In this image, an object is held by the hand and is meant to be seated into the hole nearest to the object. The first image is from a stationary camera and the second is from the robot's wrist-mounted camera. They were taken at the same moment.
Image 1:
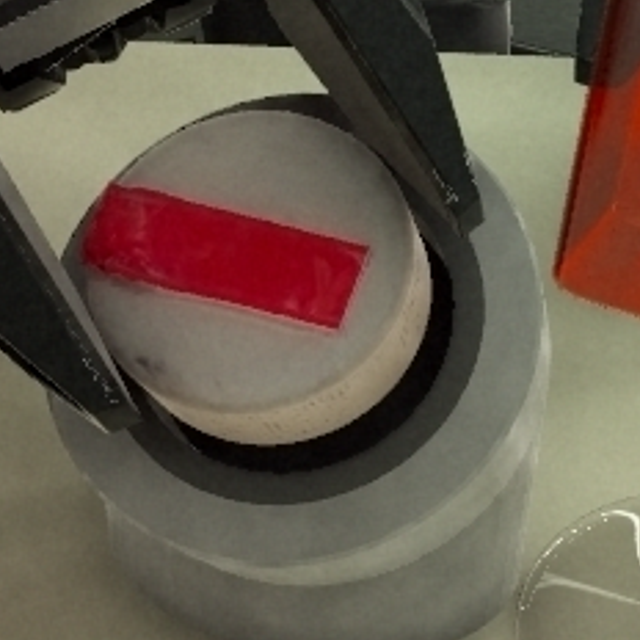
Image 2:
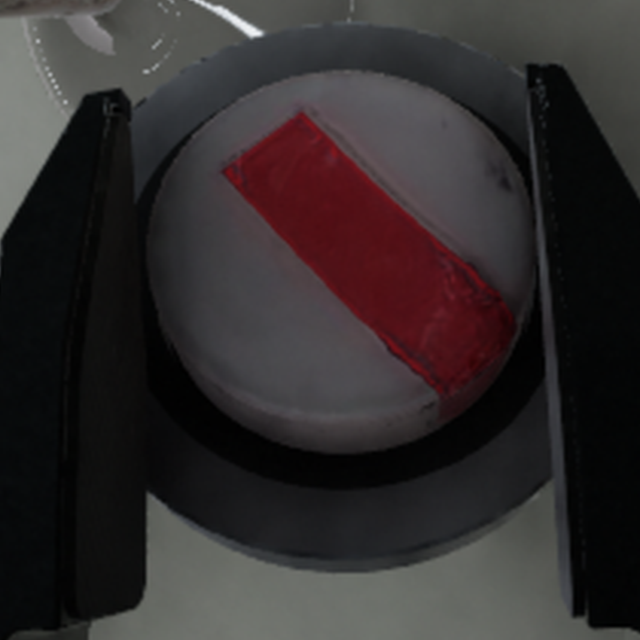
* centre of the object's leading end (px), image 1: x=278, y=295
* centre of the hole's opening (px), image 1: x=291, y=313
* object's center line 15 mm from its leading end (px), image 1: x=247, y=251
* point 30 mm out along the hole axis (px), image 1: x=221, y=220
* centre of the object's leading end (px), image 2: x=345, y=280
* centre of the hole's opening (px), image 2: x=344, y=272
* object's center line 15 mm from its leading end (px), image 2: x=339, y=234
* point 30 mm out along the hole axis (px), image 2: x=339, y=172
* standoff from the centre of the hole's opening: 2.7 mm
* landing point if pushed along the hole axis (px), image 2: x=345, y=287
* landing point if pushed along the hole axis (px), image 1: x=283, y=303
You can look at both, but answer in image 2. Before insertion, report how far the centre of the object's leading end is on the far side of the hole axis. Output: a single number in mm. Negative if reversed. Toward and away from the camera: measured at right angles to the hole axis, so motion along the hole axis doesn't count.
-1.9
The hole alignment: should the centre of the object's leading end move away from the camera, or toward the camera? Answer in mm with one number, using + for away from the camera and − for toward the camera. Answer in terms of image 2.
+1.9
